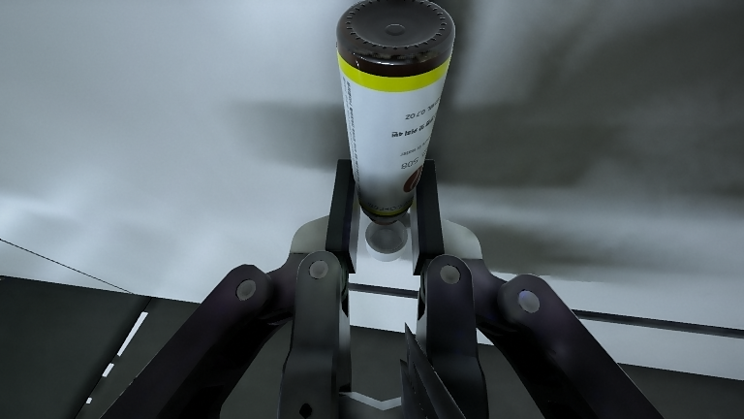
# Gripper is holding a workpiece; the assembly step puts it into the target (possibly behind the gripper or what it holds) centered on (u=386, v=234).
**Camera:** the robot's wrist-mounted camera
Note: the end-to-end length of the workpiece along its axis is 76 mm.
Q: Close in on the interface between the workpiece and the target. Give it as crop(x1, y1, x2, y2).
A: crop(290, 80, 520, 310)
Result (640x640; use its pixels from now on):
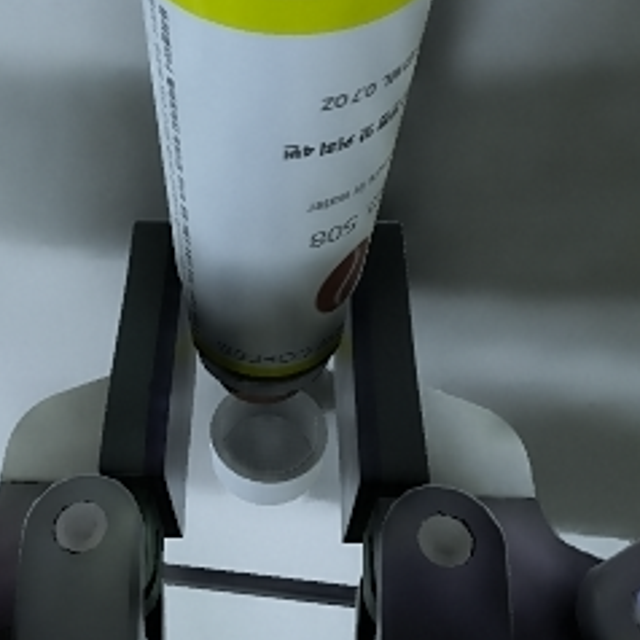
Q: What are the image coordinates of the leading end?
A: (262, 360)
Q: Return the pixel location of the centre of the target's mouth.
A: (268, 429)
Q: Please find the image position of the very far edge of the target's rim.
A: (271, 389)
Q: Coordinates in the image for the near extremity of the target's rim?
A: (266, 473)
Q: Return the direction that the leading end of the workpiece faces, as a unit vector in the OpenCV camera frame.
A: [0.01, 0.48, 0.88]
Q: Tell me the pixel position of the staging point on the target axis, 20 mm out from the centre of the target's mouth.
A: (273, 366)
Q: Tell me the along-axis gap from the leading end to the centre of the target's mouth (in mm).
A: 18 mm
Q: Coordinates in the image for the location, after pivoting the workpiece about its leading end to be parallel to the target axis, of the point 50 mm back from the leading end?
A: (278, 85)
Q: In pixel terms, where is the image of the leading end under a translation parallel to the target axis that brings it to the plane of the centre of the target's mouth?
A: (259, 418)
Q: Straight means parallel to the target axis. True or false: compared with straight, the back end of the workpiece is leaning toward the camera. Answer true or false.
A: true
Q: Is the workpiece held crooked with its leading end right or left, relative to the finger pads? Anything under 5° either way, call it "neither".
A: neither
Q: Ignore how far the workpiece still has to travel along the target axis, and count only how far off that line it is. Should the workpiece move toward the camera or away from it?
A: toward
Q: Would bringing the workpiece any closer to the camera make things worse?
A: No
